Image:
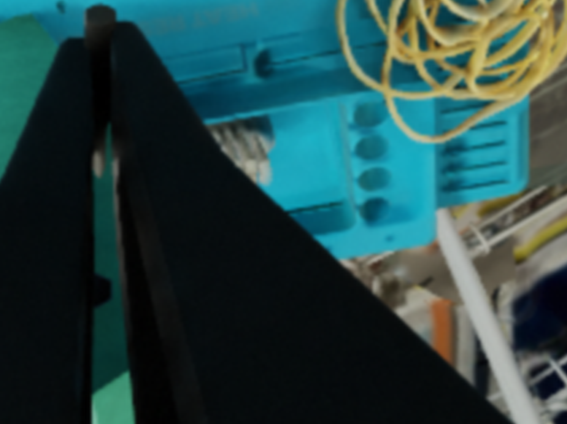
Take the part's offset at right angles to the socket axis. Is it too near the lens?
Yes

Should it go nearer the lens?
No

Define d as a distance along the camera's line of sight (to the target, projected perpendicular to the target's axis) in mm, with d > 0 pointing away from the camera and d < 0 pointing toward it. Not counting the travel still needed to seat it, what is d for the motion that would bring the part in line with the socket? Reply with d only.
6.8

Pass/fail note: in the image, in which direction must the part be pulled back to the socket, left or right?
Left

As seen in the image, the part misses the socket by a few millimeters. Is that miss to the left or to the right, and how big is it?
To the right, 3.2 mm

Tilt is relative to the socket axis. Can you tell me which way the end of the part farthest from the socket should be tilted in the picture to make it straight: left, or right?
Left

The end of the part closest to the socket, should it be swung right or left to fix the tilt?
It should be swung right.
